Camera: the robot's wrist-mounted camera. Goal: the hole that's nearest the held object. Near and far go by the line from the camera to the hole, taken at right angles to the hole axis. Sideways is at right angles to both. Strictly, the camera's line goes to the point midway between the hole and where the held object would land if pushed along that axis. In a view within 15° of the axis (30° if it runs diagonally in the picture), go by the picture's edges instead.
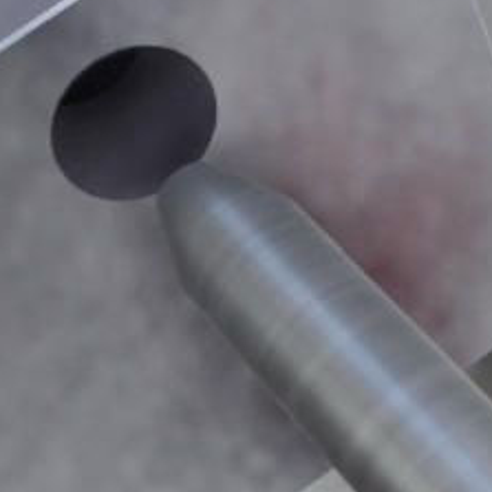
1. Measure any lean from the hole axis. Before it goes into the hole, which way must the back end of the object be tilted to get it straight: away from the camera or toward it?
The back end must be tilted 11° toward the camera.
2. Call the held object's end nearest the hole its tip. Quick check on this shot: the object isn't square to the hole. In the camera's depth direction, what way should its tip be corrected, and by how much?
Away from the camera, 11°
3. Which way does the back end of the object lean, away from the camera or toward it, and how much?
Away from the camera, 11 degrees.
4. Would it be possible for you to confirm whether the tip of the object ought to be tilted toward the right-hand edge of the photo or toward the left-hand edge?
It ought to be tilted toward the right-hand edge.
